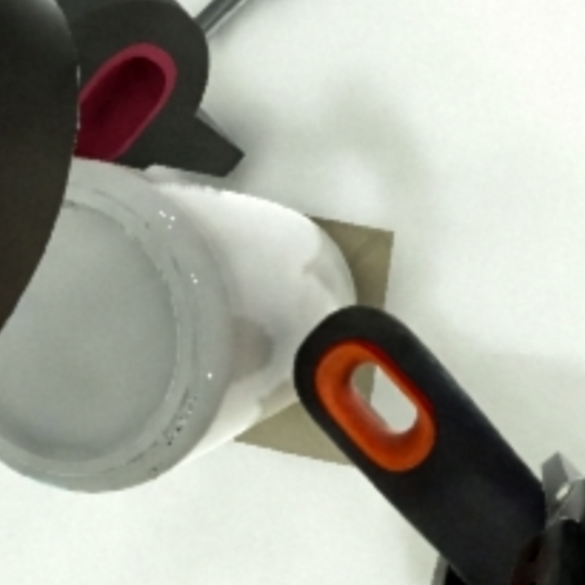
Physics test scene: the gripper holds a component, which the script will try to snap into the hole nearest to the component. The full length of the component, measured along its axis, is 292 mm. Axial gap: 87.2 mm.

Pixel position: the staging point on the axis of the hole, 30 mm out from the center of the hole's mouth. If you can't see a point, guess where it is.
(181, 187)
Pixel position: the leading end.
(315, 327)
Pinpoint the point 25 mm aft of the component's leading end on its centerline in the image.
(377, 389)
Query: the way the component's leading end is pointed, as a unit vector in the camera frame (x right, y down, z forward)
[-0.70, -0.71, 0.04]
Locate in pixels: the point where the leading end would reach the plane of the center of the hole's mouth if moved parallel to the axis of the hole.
(112, 110)
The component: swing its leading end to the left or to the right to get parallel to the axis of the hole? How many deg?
1 degree right
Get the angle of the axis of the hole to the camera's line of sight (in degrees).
57
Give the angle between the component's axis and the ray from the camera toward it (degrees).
82
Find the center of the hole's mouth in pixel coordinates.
(113, 114)
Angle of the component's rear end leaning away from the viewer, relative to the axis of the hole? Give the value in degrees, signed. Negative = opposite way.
0
